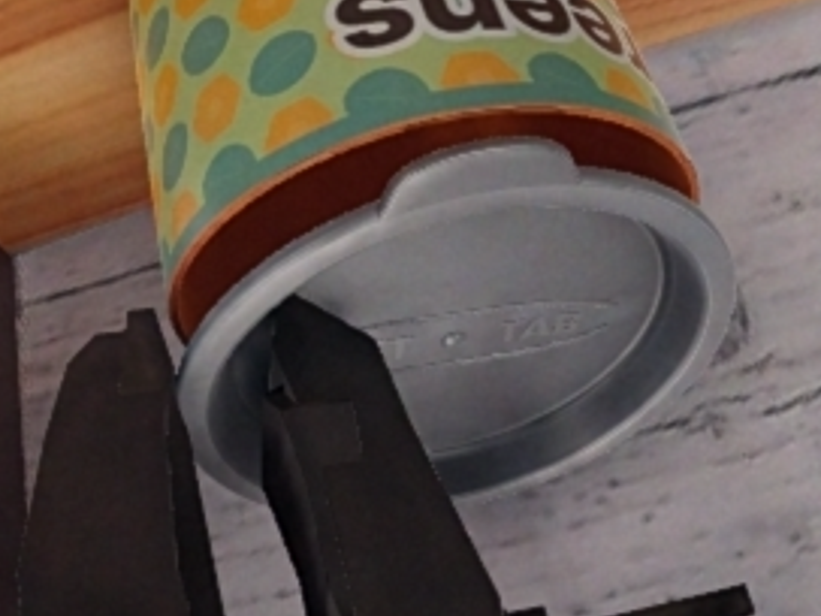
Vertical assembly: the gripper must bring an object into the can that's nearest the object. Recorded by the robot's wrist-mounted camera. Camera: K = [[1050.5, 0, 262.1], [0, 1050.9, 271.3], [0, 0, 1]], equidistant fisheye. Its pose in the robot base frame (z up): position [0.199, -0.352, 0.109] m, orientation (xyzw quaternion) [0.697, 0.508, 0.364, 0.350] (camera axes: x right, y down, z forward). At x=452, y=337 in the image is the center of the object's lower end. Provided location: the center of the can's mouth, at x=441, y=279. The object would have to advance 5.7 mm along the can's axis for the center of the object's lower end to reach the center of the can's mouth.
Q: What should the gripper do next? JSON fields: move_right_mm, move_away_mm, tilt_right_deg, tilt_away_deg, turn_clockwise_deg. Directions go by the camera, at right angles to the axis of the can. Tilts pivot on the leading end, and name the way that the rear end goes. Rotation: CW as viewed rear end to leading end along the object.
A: {"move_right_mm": 0.5, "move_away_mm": -3.8, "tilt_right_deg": -2, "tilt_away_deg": 9, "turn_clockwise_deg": 0}

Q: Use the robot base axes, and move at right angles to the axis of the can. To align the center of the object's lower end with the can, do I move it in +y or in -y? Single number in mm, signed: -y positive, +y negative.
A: 0

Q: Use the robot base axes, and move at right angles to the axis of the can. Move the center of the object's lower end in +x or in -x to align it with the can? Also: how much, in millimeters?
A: -x, 4 mm

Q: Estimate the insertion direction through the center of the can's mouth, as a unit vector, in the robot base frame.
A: [0.00, 0.00, -1.00]

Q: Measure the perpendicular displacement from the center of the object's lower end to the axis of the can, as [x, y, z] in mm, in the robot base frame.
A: [-3.8, 0.3, 0.0]
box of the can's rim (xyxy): [177, 113, 691, 390]
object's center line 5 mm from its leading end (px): x=463, y=372
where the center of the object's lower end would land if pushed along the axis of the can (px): x=441, y=294
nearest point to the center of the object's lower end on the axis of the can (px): x=453, y=323
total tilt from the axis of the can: 9.7 degrees
